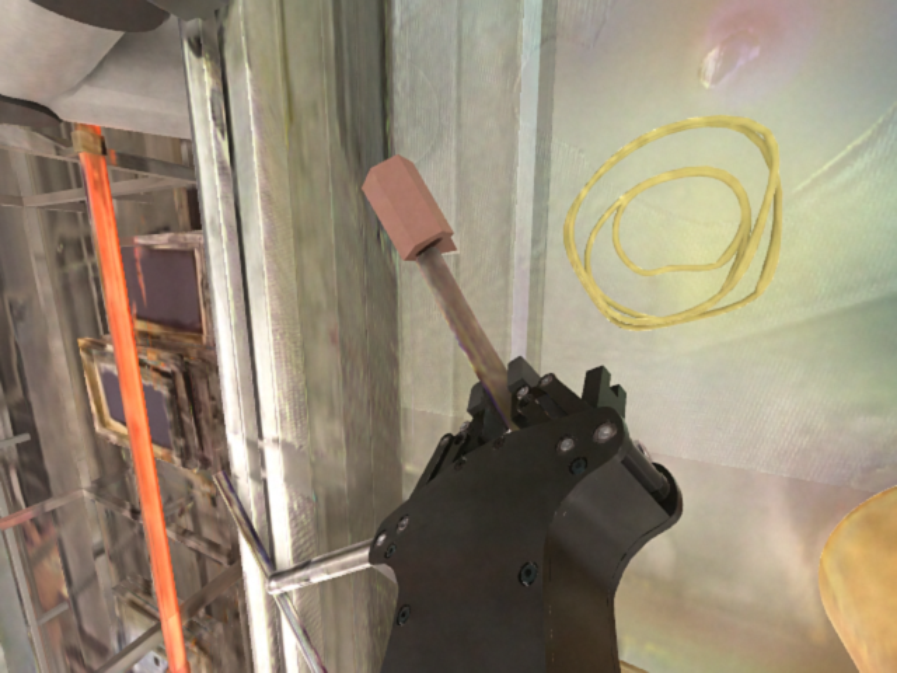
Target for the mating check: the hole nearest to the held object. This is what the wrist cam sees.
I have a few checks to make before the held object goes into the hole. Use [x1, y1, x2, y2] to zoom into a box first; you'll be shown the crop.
[350, 230, 500, 380]
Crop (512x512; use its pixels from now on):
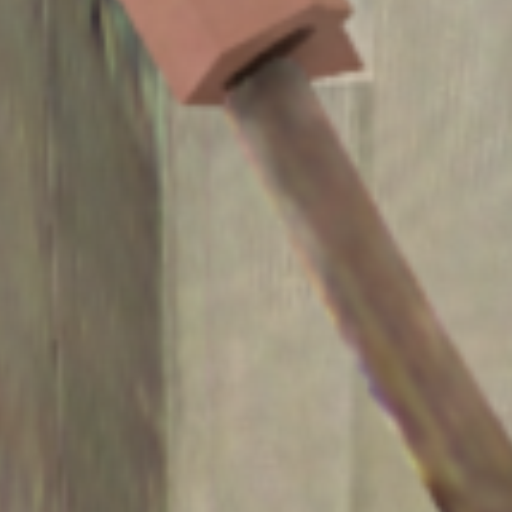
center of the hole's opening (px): (268, 58)
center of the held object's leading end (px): (255, 81)
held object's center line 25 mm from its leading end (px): (343, 233)
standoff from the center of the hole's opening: 1 mm
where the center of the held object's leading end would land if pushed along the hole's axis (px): (253, 77)
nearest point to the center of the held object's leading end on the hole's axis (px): (270, 62)
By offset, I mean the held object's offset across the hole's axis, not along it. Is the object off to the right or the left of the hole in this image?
The left
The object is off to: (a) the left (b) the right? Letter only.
a
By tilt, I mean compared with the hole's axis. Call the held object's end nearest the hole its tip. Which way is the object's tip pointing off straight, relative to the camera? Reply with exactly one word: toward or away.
away
